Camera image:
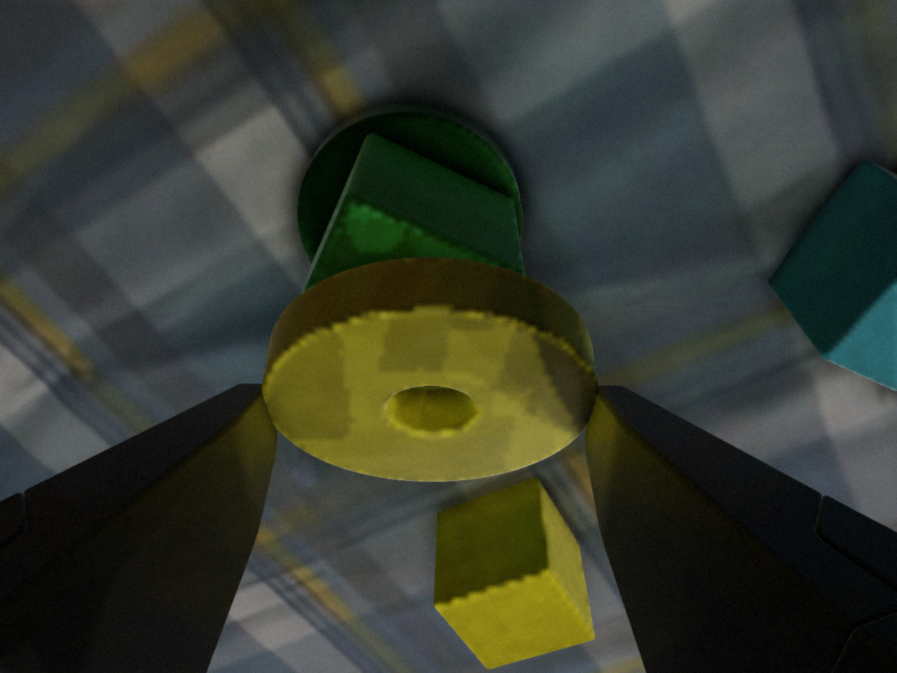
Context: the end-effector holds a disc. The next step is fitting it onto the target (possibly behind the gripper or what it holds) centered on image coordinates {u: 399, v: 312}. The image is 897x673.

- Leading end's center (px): (431, 362)
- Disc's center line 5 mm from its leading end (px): (431, 393)
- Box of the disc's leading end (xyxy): [270, 254, 591, 438]
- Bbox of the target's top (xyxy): [279, 192, 529, 411]
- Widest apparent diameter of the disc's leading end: 321 px
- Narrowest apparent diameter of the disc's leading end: 183 px
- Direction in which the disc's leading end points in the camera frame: [-0.01, -0.81, 0.59]
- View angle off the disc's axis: 56°
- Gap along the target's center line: 16 mm
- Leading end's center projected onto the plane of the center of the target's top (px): (435, 302)
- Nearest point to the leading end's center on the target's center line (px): (391, 373)
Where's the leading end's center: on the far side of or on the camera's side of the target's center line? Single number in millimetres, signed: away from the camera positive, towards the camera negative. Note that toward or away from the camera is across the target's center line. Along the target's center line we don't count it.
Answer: -2
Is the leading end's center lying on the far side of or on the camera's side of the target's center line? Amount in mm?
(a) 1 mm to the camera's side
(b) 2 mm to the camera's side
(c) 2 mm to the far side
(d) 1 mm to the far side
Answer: b
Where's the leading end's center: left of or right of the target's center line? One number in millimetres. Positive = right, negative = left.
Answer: 5
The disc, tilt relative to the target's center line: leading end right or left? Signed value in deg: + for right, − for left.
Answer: -3
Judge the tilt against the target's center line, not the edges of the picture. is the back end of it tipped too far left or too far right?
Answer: right
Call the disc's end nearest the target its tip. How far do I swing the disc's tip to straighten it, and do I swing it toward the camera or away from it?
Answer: 20°, away from the camera
